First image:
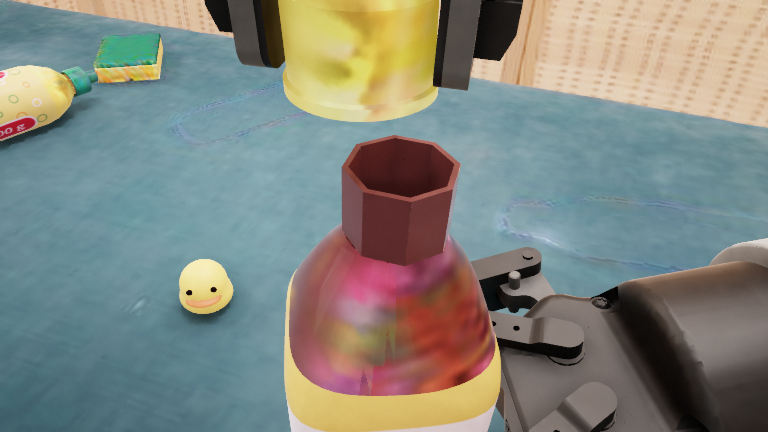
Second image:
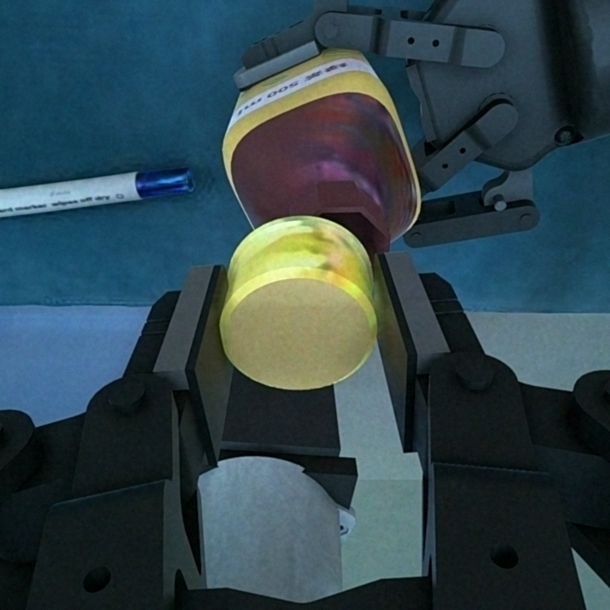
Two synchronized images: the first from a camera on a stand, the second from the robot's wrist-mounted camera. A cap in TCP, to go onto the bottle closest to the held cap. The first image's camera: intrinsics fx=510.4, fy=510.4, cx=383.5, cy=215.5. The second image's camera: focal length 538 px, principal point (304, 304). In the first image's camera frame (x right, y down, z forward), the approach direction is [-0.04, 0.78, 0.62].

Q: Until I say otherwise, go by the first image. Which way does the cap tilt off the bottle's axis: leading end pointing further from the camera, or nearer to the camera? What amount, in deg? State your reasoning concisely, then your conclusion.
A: Leading end at (361, 87)
10 mm back along its center line: (361, 42)
If it were straight, that would be at (362, 42)
The difference has a component of 0.2 px nearer to the camera
At about 1.76 px/mm, that's 0.2 / 1.76 = 0.1 mm
Its rear end leans asin(0.1 / 10) = 1° that way, so its leading end points further from the camera
Final answer: further, 1 deg
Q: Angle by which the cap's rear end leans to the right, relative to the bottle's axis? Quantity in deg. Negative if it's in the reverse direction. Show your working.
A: Leading end at (361, 87)
10 mm back along its center line: (361, 42)
If it were straight, that would be at (362, 42)
The difference has a component of 1.0 px to the left
At about 4.87 px/mm, that's 1.0 / 4.87 = 0.2 mm
Its rear end leans asin(0.2 / 10) = 1° that way, so its leading end points to the right
Final answer: -1
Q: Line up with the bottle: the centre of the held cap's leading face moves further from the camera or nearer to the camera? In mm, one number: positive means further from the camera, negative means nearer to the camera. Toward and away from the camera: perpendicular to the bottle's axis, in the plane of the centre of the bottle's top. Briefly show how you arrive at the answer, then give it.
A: The first image: leading end at (361, 87), bottle at (402, 165)
The second image: leading end at (300, 279), bottle at (340, 254)
Let g be the gap along the axis, d the offset away from the first image's camera, and s the offset to the right in the first image
s ≈ -9.9 mm
In the first image it looks 16.1 mm out along the axis: 0.84 g + 0.54 d + 0.03 s = 16.1
In the second image it looks 4.1 mm out along the axis: 0.46 g - 0.89 d - 0.05 s = 4.1
Solving: g = 16.6 mm, d = 4.5 mm
Final answer: -4.5
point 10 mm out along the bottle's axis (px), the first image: (405, 126)
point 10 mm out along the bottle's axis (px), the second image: (343, 272)
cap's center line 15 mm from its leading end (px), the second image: (300, 316)
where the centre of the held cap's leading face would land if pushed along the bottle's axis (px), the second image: (298, 248)
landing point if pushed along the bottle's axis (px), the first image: (360, 152)
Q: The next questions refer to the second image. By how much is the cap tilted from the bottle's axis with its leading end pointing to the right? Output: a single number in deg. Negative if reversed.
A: 1
